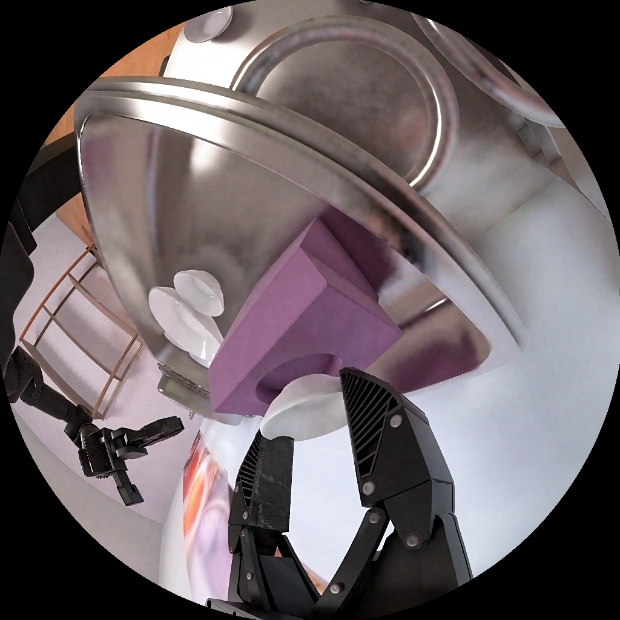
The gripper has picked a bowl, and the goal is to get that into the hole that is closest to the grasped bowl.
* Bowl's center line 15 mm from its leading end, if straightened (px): [316, 408]
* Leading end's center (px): [307, 389]
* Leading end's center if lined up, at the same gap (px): [304, 391]

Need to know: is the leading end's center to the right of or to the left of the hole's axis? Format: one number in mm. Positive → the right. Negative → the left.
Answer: 2.5

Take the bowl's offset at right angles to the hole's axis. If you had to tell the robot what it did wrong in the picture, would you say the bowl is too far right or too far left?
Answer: I'd say it's too far right.
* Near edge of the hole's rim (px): [291, 359]
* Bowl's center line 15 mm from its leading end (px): [314, 409]
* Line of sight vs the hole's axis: 63°

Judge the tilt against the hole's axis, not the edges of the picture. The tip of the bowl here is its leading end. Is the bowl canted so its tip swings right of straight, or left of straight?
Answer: Right

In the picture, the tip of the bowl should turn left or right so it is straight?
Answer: left
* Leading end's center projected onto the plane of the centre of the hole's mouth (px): [304, 381]

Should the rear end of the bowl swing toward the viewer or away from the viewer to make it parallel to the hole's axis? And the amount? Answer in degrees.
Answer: 4° away
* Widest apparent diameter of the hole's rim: 92 px
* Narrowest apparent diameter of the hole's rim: 42 px
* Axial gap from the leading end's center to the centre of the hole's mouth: 6.7 mm
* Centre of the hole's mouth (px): [301, 383]
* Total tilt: 5°
